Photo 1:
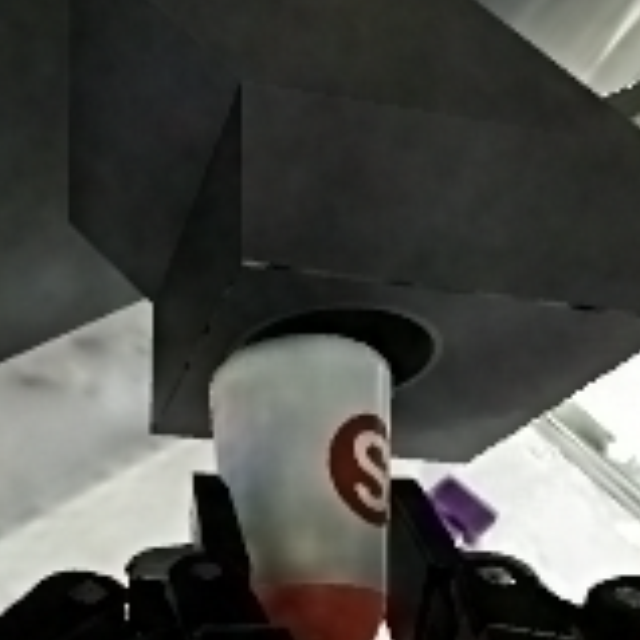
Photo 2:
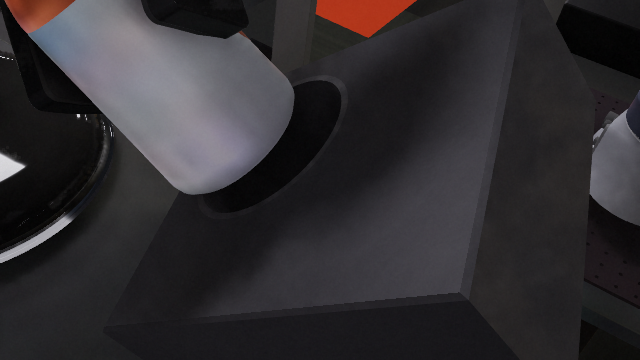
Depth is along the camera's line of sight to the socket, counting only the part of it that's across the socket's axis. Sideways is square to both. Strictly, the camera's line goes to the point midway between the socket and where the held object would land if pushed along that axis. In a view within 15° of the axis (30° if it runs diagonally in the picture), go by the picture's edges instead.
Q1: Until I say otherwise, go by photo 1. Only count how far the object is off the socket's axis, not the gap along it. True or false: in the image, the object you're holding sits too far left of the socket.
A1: True
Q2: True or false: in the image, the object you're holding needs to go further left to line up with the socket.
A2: False
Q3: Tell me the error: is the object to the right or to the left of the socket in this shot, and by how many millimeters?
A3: To the left, 6.4 millimeters
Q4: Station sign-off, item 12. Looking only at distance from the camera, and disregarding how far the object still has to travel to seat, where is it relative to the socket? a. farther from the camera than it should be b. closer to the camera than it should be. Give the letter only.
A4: b
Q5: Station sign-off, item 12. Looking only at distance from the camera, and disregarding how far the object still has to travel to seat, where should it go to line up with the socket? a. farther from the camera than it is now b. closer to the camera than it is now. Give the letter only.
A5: a
